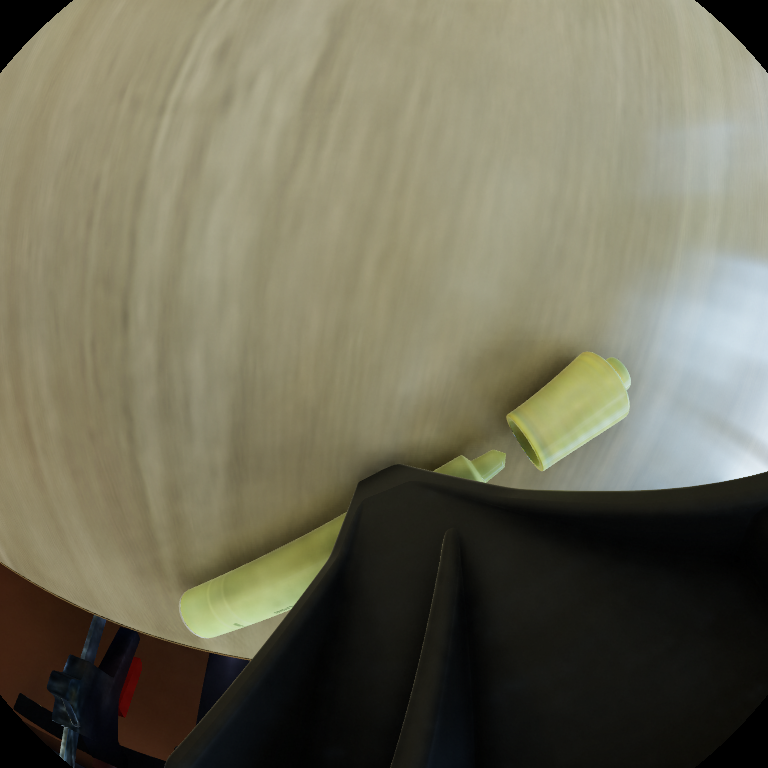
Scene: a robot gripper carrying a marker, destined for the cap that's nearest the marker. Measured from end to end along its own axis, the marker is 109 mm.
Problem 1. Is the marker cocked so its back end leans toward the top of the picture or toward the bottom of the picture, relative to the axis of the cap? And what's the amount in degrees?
Down, 1 deg
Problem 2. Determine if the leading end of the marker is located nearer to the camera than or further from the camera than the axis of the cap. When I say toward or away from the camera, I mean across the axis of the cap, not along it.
Further
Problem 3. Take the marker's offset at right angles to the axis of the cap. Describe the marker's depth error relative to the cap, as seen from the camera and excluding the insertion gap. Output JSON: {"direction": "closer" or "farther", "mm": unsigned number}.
{"direction": "farther", "mm": 3.6}
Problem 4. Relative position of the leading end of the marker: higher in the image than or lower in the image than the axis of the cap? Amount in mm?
Higher, 0.5 mm
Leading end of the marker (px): [505, 453]
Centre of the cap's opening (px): [524, 443]
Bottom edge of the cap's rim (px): [538, 466]
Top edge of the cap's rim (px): [509, 420]
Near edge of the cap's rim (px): [528, 441]
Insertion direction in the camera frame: [0.83, -0.54, -0.10]
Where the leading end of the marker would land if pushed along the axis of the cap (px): [521, 442]
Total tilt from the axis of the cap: 2 deg
